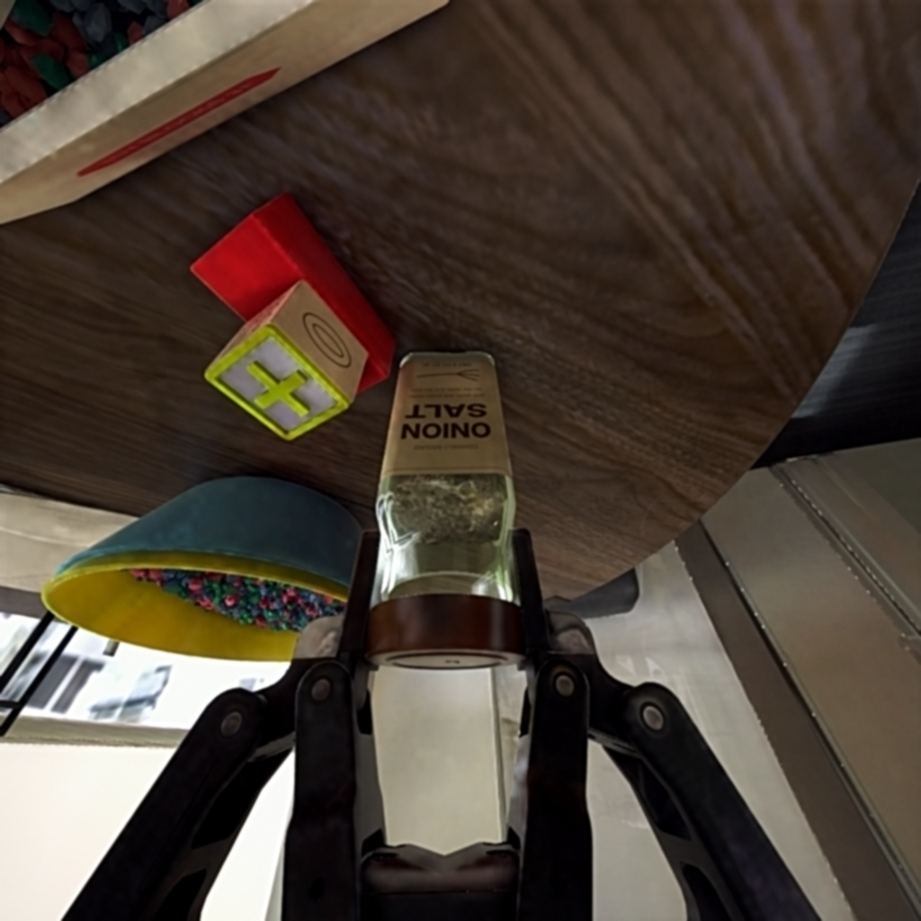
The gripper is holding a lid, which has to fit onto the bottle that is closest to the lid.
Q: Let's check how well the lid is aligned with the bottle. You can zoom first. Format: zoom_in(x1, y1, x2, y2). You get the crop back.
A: zoom_in(320, 490, 580, 750)
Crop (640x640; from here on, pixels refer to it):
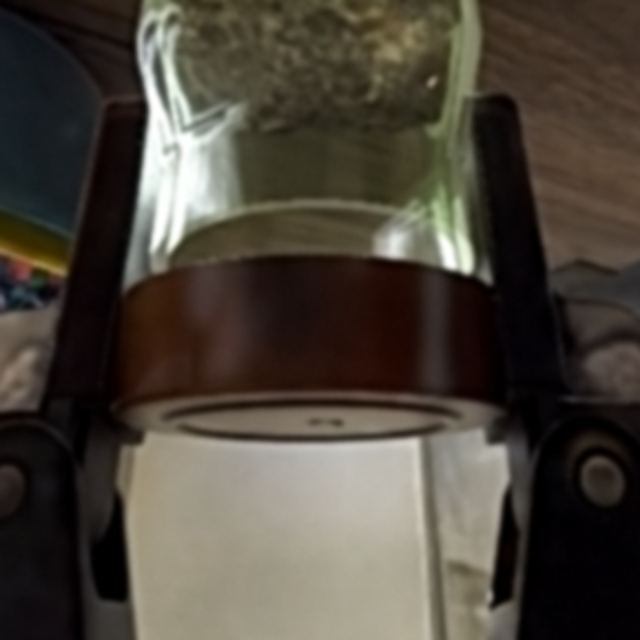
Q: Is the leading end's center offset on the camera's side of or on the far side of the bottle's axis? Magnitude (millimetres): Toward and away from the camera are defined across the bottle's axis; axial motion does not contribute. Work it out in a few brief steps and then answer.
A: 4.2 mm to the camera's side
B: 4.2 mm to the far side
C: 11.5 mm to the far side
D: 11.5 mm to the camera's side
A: Leading end at (313, 306), bottle at (313, 268)
Gap along the axis ≈ 3.0 mm
Pushed straight on, it lands at (314, 281)
Its miss has a component of 12.6 px away from the camera
Scale that way ≈ 2.98 px/mm
Offset = 12.6 / 2.98 = 4.2 mm
So: B
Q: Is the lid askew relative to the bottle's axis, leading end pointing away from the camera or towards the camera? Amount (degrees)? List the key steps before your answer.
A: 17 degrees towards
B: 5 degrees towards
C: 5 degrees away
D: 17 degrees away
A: Leading end at (313, 306)
10 mm back along its center line: (312, 400)
If it were straight, that would be at (313, 398)
The difference has a component of 2.0 px away from the camera
At about 2.22 px/mm, that's 2.0 / 2.22 = 0.9 mm
Its tail end leans asin(0.9 / 10) = 5° that way, so its leading end points towards the camera
So: B
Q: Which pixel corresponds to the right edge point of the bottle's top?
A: (474, 267)
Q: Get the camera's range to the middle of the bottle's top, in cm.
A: 10.8 cm
